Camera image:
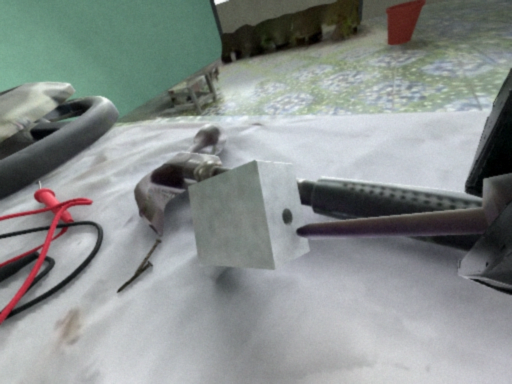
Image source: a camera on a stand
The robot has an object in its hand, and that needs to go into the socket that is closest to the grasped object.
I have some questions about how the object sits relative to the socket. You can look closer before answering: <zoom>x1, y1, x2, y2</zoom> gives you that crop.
<zoom>260, 150, 390, 280</zoom>
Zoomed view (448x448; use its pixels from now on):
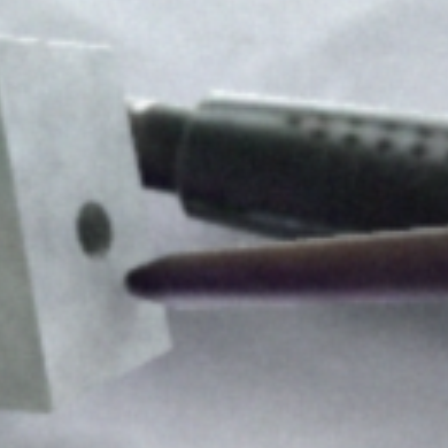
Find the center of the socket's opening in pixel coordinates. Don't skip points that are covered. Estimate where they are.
(94, 230)
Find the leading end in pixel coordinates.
(132, 283)
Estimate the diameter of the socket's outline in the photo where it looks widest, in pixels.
60 px
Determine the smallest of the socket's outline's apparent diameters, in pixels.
34 px
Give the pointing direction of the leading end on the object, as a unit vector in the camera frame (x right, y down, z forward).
[-0.72, 0.18, 0.67]
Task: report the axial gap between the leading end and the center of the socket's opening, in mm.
1.3 mm
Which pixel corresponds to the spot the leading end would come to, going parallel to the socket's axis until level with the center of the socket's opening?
(122, 283)
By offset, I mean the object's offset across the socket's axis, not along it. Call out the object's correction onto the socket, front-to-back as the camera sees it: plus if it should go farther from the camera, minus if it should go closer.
-4.1 mm
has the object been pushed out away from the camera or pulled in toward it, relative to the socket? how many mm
pushed out away from the camera, 4.1 mm
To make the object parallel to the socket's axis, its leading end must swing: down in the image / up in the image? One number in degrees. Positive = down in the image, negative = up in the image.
0
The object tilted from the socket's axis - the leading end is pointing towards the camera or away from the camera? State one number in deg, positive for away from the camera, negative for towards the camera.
0
